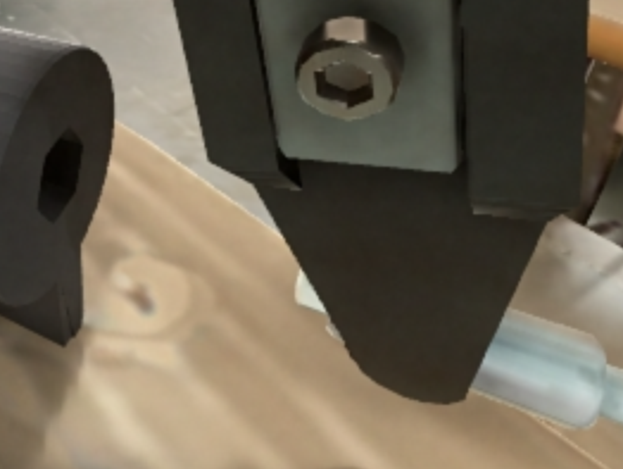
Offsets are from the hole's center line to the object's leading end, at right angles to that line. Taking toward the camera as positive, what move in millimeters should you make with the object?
8.9 mm

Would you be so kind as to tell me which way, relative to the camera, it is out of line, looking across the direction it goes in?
Away from the camera

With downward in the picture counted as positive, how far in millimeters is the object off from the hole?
+2.7 mm

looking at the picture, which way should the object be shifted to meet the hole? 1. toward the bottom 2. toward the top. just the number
2

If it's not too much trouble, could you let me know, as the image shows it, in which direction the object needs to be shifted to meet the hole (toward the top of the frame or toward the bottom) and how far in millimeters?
Toward the top of the frame, 2.7 mm
